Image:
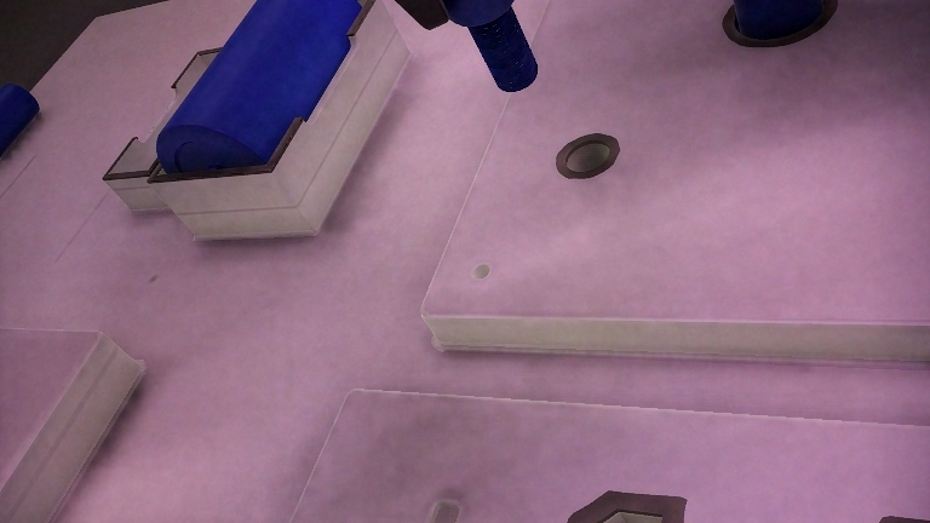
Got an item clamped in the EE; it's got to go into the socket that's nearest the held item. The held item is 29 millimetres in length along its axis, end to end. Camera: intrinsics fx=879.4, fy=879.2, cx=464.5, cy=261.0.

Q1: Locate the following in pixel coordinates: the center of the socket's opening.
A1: (587, 155)
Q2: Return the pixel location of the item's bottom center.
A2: (517, 76)
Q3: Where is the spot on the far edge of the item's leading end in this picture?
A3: (511, 60)
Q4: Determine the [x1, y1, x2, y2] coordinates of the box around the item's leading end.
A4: [496, 58, 539, 94]
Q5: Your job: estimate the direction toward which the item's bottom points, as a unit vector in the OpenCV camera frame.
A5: [0.33, 0.47, 0.82]
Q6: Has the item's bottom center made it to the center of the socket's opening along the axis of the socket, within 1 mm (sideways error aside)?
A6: no
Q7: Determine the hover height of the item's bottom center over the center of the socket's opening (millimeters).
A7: 20.4 mm
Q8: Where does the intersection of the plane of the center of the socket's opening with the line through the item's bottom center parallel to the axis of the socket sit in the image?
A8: (553, 156)
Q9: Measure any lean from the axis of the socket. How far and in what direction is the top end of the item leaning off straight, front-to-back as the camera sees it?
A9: 14° toward the camera
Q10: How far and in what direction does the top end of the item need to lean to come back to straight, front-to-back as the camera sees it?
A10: 14° away from the camera
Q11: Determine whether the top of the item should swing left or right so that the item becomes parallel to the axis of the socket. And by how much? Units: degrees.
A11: 0°
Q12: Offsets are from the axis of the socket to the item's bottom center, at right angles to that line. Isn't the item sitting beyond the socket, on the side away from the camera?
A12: Yes
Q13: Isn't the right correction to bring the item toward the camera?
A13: Yes
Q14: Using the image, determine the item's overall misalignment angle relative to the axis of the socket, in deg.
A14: 14°
